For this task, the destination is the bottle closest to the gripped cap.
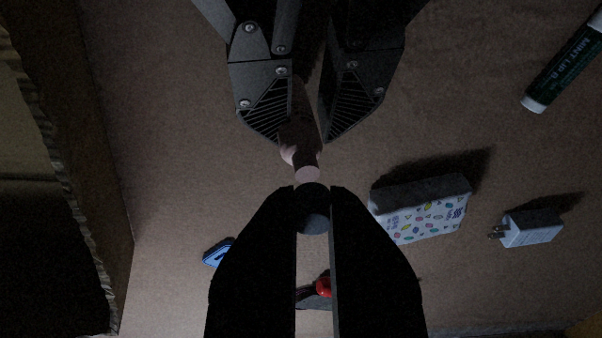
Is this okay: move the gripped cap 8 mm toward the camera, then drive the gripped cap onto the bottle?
Not yet. That move goes the wrong way. Tilt the gripped cap's tail end 9° right and 2° away from the camera, pivoting on its leading end. Shift the gripped cap 8 mm away from the camera. Then push it straight on.
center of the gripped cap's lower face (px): [311, 194]
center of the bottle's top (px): [307, 174]
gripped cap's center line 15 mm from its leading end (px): [312, 224]
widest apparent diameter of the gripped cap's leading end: 38 px
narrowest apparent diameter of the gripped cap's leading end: 25 px
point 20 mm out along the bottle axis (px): [316, 209]
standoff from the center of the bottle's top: 18 mm
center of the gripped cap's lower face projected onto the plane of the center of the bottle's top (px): [304, 162]
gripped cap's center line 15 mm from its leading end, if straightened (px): [319, 224]
